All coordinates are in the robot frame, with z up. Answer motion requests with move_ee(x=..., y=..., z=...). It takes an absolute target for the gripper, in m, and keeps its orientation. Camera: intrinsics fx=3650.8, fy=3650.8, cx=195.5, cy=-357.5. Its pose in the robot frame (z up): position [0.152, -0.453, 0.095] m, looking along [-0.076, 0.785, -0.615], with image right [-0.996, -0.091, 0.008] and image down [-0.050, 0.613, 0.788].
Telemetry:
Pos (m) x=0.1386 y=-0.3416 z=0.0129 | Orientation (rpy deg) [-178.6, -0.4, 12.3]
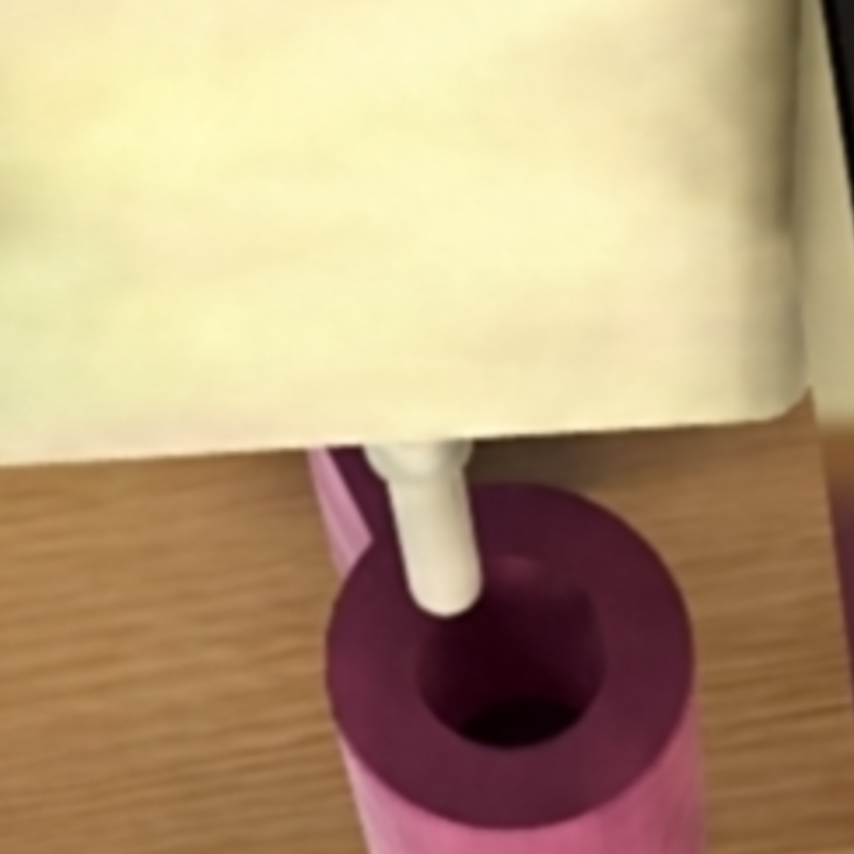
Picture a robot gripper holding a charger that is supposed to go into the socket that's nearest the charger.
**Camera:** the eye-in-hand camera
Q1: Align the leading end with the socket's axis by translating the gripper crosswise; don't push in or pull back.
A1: move_ee(x=0.1359, y=-0.3422, z=0.0149)
